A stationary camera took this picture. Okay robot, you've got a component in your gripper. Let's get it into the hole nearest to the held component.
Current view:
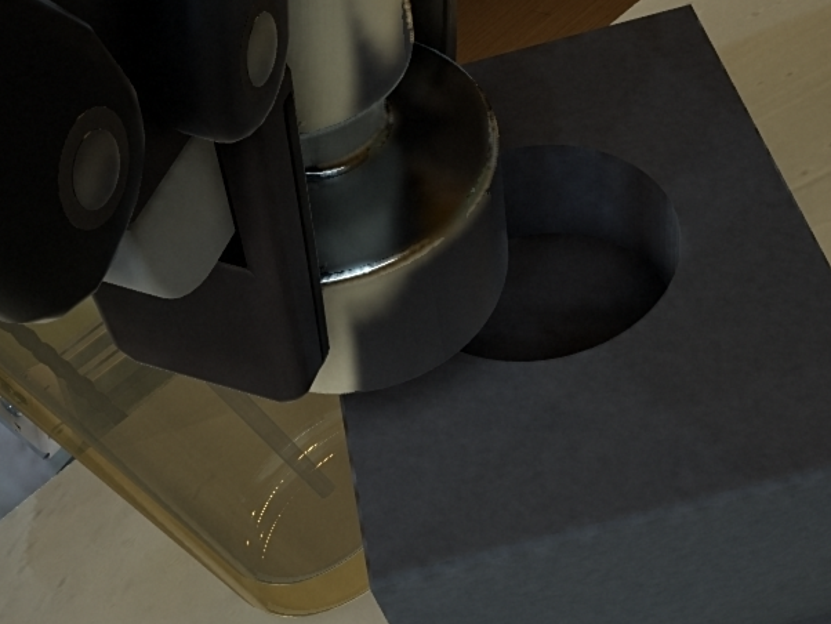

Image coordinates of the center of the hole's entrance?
[533, 245]

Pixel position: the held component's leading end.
[356, 271]

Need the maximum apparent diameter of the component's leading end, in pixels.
306

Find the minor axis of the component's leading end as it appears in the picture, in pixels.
232

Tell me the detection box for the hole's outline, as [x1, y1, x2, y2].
[392, 144, 681, 361]

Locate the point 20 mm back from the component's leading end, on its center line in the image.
[319, 138]

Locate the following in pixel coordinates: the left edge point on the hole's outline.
[391, 280]

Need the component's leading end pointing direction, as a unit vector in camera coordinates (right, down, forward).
[0.09, 0.47, 0.88]

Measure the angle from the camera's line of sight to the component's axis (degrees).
42

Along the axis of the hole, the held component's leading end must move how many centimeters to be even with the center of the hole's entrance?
0.8 cm

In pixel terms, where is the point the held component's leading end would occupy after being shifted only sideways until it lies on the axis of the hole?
[526, 197]

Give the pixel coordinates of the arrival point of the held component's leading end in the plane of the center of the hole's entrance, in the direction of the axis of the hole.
[372, 316]

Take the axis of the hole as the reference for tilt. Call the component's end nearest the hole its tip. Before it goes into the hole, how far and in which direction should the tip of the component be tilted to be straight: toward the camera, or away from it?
3° toward the camera

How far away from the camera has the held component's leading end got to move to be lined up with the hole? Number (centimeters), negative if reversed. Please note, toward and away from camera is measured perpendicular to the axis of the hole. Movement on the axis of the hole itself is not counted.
0.5

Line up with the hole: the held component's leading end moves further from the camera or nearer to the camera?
further

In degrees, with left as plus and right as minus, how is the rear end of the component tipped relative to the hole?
-3°

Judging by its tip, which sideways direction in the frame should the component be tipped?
Right
